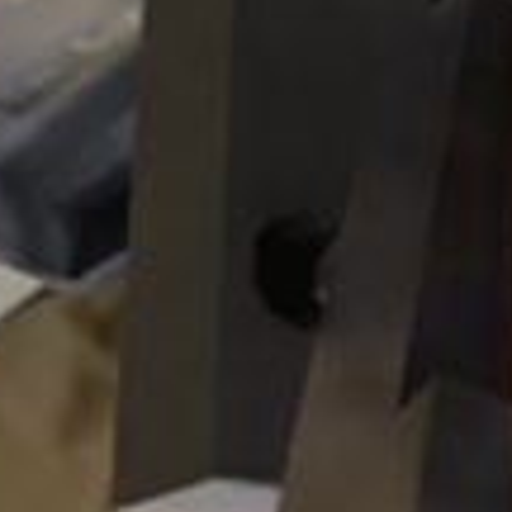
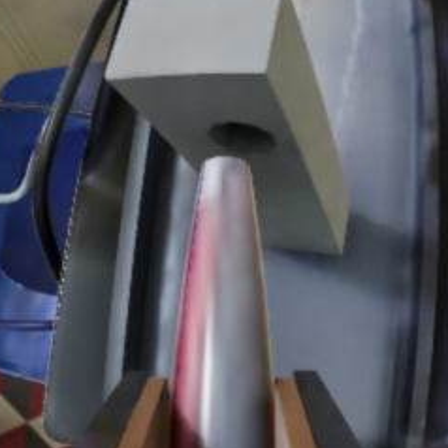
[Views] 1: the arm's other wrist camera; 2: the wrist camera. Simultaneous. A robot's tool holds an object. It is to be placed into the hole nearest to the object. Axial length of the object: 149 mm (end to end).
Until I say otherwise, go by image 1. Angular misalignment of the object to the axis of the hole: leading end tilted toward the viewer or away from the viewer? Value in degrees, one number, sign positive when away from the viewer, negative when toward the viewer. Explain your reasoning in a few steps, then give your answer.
If it were straight, the object would be seen about 38° from end-on
It's seen about 30° from end-on
Its rear end leans 38 - 30 = 8° toward the viewer, so its leading end points away from the viewer
=> 8
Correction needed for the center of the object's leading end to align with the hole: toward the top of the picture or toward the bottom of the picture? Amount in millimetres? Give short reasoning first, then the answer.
Leading end at (351, 284), hole at (305, 268)
Gap along the axis ≈ 6.9 mm
Pushed straight in, it lands at (310, 300)
Its miss has a component of 31.9 px toward the bottom of the picture
Scale that way ≈ 10.26 px/mm
Offset = 31.9 / 10.26 = 3.1 mm
=> Up, 3.1 mm
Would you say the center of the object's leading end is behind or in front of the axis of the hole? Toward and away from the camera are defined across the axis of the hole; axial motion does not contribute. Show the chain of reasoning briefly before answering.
Image 1: leading end at (351, 284), hole at (305, 268)
Image 2: leading end at (225, 166), hole at (242, 138)
Let g be the gap along the axis, d the offset away from image 1's camera, and s the offset downward in image 1
s ≈ 3.1 mm
In image 1 it looks 3.4 mm out along the axis: 0.6 g + 0.8 d - 0.01 s = 3.4
In image 2 it looks 5.1 mm out along the axis: 0.91 g + 0.31 d - 0.27 s = 5.1
Solving: g = 6.8 mm, d = -0.8 mm
=> In front
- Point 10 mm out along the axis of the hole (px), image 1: (365, 243)
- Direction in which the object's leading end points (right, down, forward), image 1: [-0.55, 0.36, 0.75]
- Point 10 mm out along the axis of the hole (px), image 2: (231, 190)
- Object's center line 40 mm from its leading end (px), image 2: (222, 411)
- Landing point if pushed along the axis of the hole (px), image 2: (233, 130)
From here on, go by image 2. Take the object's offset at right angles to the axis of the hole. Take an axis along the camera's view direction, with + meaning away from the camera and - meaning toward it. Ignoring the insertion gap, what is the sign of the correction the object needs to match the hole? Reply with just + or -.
+
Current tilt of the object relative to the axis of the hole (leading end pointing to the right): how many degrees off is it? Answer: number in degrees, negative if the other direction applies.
-9
